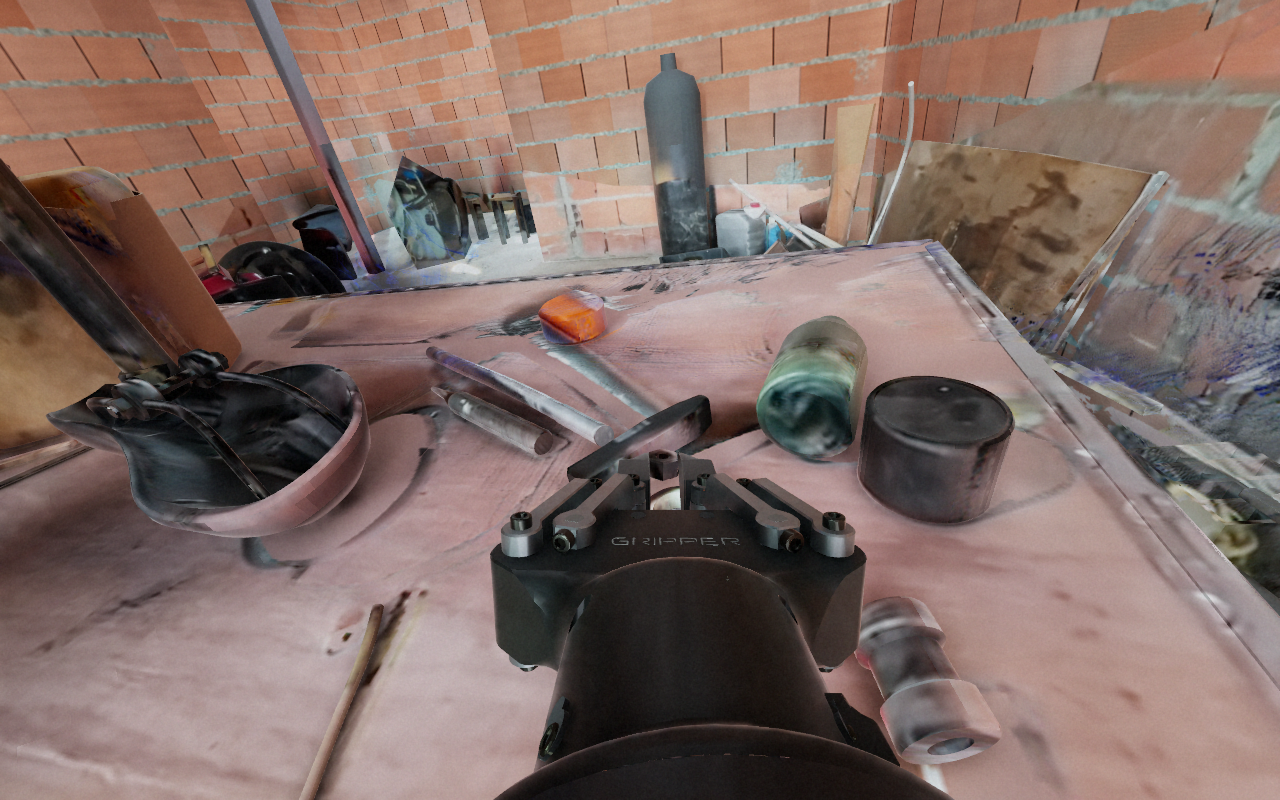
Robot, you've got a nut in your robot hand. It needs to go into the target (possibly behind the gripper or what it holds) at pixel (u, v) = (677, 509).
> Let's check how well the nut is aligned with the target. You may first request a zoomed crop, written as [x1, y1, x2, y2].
[580, 420, 740, 580]
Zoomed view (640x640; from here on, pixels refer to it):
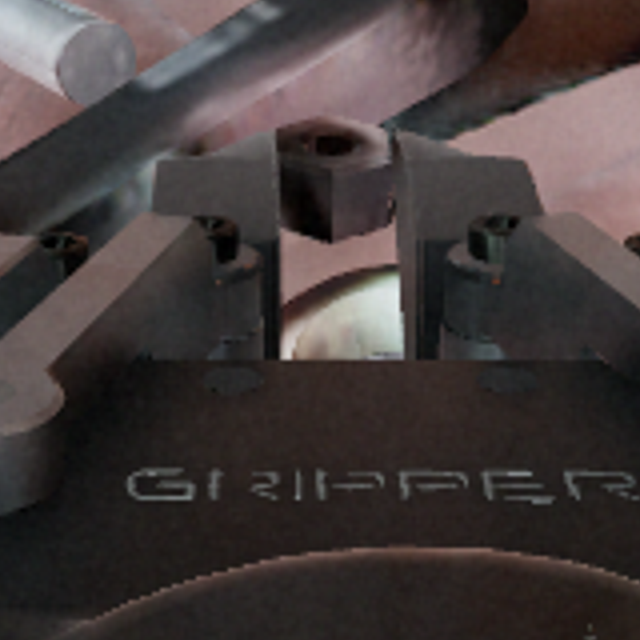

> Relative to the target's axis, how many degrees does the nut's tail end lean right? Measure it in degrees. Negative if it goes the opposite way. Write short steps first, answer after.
Leading end at (329, 214)
10 mm back along its center line: (330, 140)
If it were straight, that would be at (320, 150)
The difference has a component of 11.2 px right
At about 8.47 px/mm, that's 11.2 / 8.47 = 1.3 mm
Its tail end leans asin(1.3 / 10) = 7° that way, so its leading end points left
Answer: +7

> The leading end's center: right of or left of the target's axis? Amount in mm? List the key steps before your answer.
Leading end at (329, 214), target at (390, 357)
Gap along the axis ≈ 28.9 mm
Pushed straight in, it lands at (355, 383)
Its miss has a component of 38.8 px left
Scale that way ≈ 7.75 px/mm
Offset = 38.8 / 7.75 = 5.0 mm
Answer: 5.0 mm left

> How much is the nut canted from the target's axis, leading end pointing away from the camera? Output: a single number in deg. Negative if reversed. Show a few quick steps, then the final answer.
Leading end at (329, 214)
10 mm back along its center line: (330, 140)
If it were straight, that would be at (320, 150)
The difference has a component of 10.4 px farther from the camera
At about 5.39 px/mm, that's 10.4 / 5.39 = 1.9 mm
Its tail end leans asin(1.9 / 10) = 11° that way, so its leading end points closer to the camera
Answer: -11

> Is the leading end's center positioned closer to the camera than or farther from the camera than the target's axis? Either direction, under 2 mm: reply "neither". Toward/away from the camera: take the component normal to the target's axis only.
Closer
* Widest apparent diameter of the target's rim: 195 px
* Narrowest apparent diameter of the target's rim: 142 px
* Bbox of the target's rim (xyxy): [294, 289, 488, 432]
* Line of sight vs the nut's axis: 60°
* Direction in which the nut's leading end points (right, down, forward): [0.01, 0.93, 0.36]
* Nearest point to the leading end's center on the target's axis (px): (367, 189)
